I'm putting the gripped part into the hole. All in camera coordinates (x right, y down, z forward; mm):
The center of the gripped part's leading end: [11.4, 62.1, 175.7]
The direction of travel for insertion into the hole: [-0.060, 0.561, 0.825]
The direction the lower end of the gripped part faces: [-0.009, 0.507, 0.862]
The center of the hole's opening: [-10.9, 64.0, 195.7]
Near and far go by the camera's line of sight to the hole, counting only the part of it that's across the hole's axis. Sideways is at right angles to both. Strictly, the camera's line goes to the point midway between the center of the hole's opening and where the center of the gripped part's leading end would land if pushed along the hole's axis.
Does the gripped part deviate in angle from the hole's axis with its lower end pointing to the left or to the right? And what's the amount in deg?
right, 2°
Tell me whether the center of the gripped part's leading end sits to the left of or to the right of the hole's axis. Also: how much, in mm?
right, 22.7 mm
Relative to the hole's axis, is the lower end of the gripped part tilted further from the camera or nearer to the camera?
further
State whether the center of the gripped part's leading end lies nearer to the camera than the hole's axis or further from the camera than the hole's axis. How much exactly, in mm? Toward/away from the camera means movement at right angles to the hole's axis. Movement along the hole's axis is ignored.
nearer, 4.8 mm
